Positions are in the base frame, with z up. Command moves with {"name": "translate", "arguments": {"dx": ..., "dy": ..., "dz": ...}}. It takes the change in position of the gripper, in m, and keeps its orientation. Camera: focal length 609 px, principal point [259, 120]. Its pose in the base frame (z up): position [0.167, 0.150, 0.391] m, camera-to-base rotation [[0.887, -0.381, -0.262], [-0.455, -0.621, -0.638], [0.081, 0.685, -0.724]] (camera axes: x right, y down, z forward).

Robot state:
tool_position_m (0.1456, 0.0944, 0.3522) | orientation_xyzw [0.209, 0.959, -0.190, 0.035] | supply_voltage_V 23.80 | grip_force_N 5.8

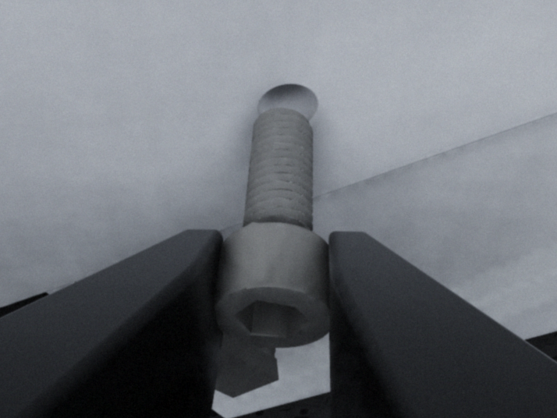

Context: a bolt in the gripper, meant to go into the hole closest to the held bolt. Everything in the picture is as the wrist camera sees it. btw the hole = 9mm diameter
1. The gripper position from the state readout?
(0.1456, 0.0944, 0.3522)

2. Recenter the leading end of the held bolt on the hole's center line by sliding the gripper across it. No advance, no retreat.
{"name": "translate", "arguments": {"dx": 0.0000, "dy": -0.0039, "dz": 0.0000}}
